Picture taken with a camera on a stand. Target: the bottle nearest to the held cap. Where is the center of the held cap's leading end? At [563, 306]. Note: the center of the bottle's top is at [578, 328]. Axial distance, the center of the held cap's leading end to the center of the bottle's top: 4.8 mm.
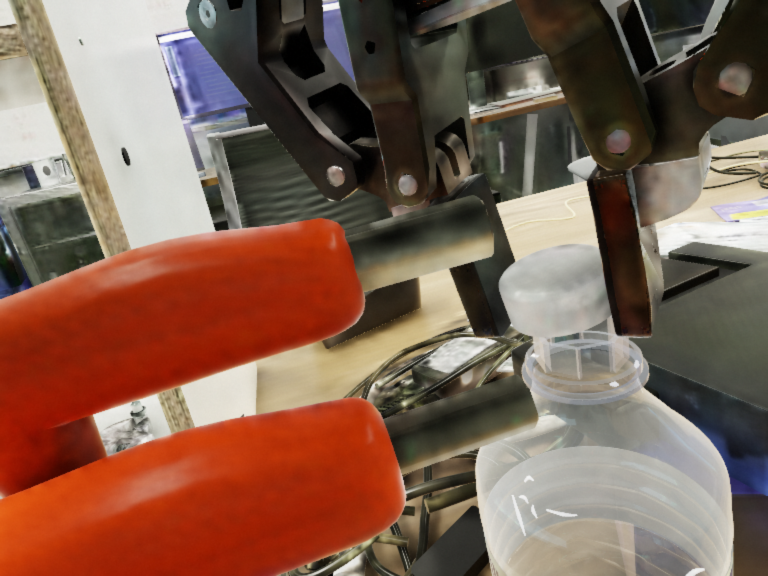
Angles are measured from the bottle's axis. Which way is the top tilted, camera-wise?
Toward the camera.
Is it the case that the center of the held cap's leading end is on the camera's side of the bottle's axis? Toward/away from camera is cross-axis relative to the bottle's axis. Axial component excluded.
No
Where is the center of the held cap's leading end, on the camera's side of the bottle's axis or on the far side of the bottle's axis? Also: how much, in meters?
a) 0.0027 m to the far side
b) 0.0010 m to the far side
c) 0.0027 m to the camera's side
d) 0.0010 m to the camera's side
a
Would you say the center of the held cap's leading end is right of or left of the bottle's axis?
Left
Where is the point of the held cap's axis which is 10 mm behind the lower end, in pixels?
[553, 270]
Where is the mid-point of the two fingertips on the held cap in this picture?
[566, 320]
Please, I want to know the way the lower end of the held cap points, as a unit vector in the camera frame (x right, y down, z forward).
[0.35, 0.87, 0.36]
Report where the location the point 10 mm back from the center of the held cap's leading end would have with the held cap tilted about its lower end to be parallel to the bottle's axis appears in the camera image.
[560, 268]
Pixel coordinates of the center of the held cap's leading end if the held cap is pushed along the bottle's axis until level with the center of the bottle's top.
[565, 324]
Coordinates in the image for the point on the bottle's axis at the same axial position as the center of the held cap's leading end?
[577, 310]
